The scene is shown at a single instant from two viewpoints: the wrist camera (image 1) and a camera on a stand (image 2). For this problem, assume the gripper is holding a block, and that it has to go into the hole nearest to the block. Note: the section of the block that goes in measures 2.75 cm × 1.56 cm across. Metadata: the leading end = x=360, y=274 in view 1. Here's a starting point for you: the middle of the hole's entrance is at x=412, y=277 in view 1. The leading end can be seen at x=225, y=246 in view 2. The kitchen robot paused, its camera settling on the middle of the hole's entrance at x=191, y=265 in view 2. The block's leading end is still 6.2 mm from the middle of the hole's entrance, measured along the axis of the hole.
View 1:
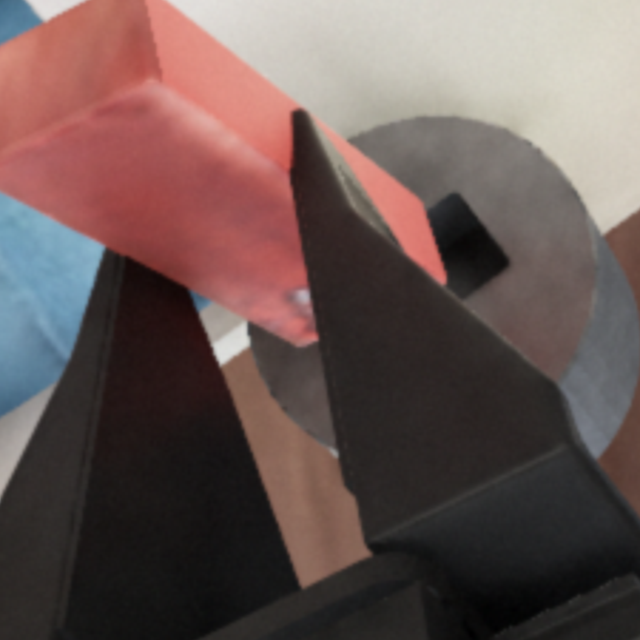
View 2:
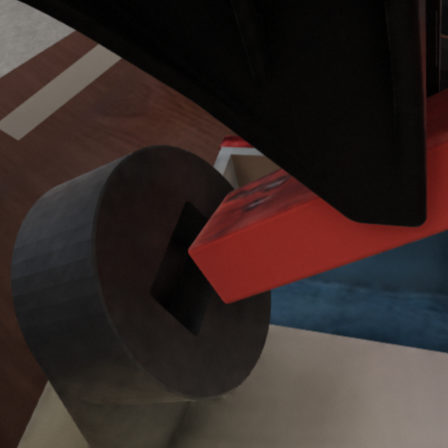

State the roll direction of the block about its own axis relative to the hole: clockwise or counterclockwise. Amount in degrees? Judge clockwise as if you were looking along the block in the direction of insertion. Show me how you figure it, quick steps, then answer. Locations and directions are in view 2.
Across its leading end, its midline runs from x=206, y=219 to x=244, y=272
Matched to the hole, that would run from x=203, y=225 to x=246, y=266
So it's rolled about 17° clockwise
=> clockwise, 17°

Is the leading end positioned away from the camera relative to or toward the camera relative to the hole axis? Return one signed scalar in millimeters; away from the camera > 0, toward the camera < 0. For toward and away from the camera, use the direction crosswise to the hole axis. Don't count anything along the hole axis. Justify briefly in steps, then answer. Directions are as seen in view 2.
View 2: leading end at x=225, y=246, hole at x=191, y=265
View 1: leading end at x=360, y=274, hole at x=412, y=277
Let g be the gap along the axis, d the offset away from view 2's camera, and s the offset downward in view 2
s ≈ -2.4 mm
In view 2 it looks 8.7 mm out along the axis: 0.76 g + 0.65 d + 0.01 s = 8.7
In view 1 it looks -5.9 mm across the axis (right is positive): -0.67 d + 0.75 s = -5.9
Solving: g = 6.2 mm, d = 6.1 mm
=> 6.1

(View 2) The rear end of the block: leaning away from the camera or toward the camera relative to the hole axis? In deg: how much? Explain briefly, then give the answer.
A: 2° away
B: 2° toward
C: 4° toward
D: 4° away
If it were straight, the block would be seen about 52° from end-on
It's seen about 56° from end-on
Its rear end leans 56 - 52 = 4° away from the camera, so its leading end points toward the camera
=> D

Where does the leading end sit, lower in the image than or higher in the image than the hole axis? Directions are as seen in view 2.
higher

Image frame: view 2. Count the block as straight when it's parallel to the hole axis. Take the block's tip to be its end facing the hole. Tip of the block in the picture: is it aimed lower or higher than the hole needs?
lower

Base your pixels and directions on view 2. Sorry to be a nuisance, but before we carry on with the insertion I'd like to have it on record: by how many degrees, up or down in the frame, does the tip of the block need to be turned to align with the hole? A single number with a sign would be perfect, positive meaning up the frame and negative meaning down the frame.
+6°

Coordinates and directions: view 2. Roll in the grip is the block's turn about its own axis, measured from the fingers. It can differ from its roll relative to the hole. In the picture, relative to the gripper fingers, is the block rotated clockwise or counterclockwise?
It's rotated clockwise.
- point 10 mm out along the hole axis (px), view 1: x=391, y=253
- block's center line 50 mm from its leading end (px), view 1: x=204, y=173
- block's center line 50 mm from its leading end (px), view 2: x=434, y=160
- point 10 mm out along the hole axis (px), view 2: x=224, y=257
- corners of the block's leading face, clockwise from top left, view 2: x=226, y=191, x=262, y=241, x=224, y=307, x=183, y=251
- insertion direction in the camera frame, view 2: [-0.61, 0.29, 0.74]
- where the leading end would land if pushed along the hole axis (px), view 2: x=205, y=251
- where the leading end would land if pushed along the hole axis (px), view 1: x=374, y=288

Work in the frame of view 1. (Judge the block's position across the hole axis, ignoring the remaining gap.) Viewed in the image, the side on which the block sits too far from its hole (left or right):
Left

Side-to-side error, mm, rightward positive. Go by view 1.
-6.6 mm

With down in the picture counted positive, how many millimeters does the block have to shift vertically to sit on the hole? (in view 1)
-0.7 mm

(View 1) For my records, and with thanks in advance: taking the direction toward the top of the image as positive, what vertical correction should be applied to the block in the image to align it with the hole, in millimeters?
+0.7 mm

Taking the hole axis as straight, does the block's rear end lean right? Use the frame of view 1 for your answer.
no
